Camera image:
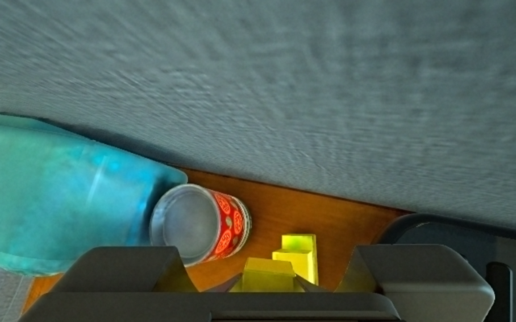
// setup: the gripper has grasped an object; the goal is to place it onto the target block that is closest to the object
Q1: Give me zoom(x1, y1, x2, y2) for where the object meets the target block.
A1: zoom(220, 192, 350, 322)
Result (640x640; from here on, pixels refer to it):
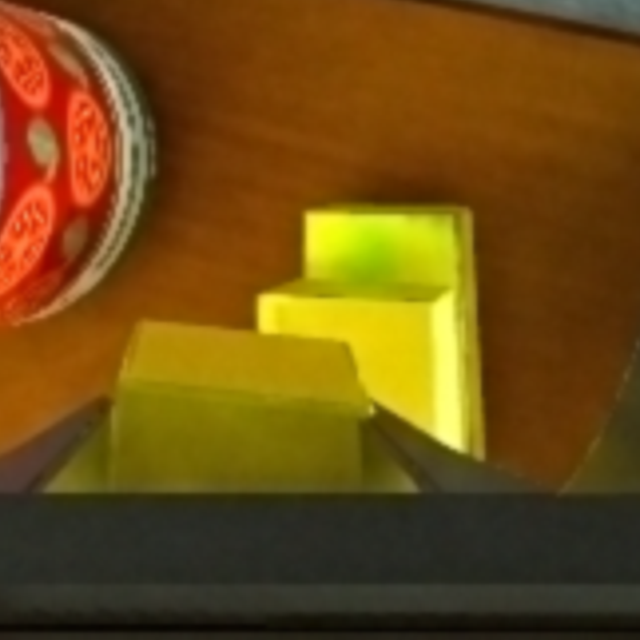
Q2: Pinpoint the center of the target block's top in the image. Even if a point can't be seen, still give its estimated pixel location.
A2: (346, 401)
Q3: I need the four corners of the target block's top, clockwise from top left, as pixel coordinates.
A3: (255, 292), (435, 298), (446, 521), (257, 504)
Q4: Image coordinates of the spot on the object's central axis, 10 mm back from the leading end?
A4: (234, 466)
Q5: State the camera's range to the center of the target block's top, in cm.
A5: 20.5 cm
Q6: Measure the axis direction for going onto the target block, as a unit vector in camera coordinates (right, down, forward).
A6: [0.30, 0.26, 0.92]
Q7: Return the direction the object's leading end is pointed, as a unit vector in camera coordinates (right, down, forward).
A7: [0.04, 0.15, 0.99]
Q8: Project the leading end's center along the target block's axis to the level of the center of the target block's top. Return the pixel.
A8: (284, 399)
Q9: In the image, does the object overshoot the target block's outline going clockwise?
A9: Yes.
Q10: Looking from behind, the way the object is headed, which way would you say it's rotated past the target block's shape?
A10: Clockwise.
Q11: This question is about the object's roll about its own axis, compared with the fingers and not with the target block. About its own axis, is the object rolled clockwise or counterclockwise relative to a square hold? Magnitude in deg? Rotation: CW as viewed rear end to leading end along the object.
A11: 7 degrees clockwise
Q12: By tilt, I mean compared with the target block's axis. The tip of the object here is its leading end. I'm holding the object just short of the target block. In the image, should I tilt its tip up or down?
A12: Down
